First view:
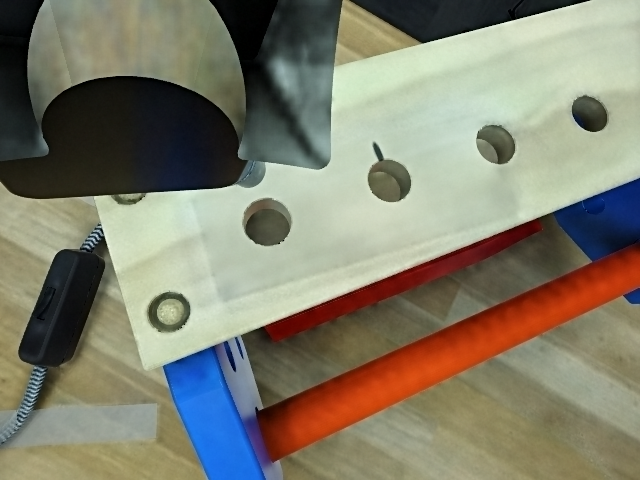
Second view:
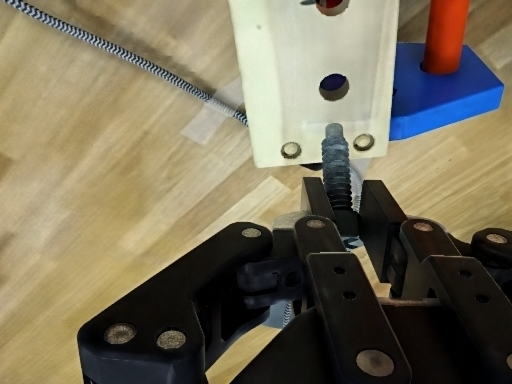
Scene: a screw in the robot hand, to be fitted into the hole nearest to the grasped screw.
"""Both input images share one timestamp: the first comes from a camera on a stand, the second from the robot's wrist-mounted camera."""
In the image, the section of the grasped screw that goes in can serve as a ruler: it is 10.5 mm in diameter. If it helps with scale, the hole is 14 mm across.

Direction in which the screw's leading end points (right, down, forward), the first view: [0.29, 0.12, 0.95]
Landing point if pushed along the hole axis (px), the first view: (256, 211)
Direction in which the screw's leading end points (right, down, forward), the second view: [0.03, -0.91, 0.42]
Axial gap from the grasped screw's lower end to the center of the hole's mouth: 30.1 mm
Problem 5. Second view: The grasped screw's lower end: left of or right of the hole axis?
Left
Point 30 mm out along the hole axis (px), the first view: (266, 186)
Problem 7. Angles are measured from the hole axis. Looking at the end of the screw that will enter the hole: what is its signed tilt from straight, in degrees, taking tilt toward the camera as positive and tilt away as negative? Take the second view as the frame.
23°
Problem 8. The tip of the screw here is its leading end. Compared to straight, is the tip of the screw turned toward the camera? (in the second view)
Yes
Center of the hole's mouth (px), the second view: (334, 87)
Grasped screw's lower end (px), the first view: (250, 171)
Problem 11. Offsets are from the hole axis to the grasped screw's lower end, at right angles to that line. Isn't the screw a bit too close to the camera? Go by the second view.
No
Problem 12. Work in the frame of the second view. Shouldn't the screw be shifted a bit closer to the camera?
Yes
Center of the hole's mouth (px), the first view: (267, 221)
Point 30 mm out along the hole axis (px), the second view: (343, 121)
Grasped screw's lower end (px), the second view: (333, 127)
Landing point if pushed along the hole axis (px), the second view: (325, 92)
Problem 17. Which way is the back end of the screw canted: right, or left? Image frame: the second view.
It's canted left.
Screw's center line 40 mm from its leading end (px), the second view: (338, 215)
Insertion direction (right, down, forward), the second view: [0.00, -0.65, 0.76]
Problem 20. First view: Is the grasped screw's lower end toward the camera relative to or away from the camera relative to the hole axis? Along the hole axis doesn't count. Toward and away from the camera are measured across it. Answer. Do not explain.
Away
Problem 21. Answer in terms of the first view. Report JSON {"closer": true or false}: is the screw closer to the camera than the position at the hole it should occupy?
{"closer": false}
